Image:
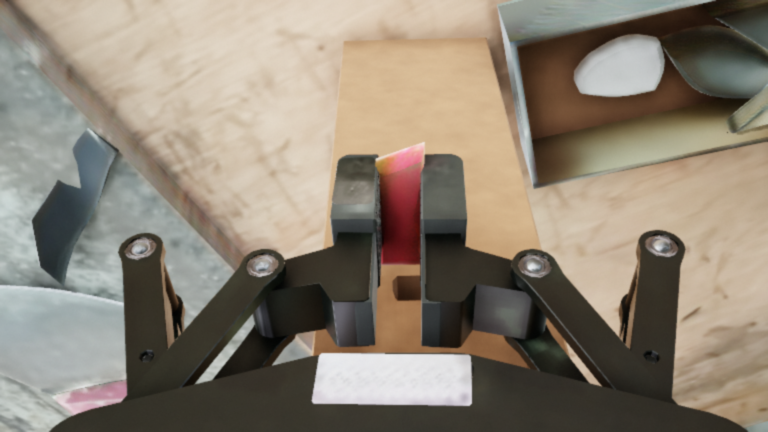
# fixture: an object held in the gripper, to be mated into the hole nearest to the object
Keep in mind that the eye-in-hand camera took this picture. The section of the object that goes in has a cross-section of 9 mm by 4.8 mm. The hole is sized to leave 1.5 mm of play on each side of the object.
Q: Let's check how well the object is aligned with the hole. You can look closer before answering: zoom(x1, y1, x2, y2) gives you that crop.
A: zoom(290, 140, 550, 400)
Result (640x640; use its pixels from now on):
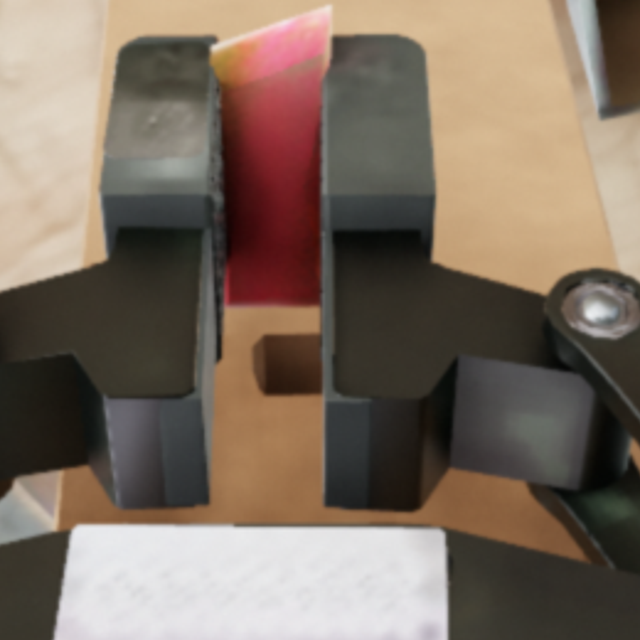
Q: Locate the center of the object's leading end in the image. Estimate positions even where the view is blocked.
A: (274, 299)
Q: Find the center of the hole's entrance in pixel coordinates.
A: (320, 363)
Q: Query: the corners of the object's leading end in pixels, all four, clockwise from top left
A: (223, 283), (326, 283), (327, 316), (221, 317)
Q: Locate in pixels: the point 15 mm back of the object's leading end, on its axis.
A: (271, 151)
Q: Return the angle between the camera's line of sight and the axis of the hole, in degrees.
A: 46°
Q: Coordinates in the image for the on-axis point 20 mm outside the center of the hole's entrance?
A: (321, 187)
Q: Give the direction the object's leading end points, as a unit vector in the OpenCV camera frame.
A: [0.03, 0.81, 0.59]
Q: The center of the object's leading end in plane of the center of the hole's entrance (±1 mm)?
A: No
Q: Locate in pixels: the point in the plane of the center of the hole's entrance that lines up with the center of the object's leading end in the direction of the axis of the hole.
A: (276, 399)
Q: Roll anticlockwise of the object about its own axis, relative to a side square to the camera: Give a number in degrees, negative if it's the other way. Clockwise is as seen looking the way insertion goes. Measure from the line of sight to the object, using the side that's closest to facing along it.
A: -2
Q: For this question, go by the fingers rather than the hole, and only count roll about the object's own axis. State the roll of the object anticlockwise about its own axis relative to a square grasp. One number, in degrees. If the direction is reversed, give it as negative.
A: 0
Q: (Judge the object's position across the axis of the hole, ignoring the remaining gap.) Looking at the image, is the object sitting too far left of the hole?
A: Yes
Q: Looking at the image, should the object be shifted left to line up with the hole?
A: No
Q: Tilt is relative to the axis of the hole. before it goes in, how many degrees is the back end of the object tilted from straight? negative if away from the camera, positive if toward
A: -2°
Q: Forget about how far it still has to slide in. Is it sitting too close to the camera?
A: Yes
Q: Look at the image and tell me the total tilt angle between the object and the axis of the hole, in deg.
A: 2°
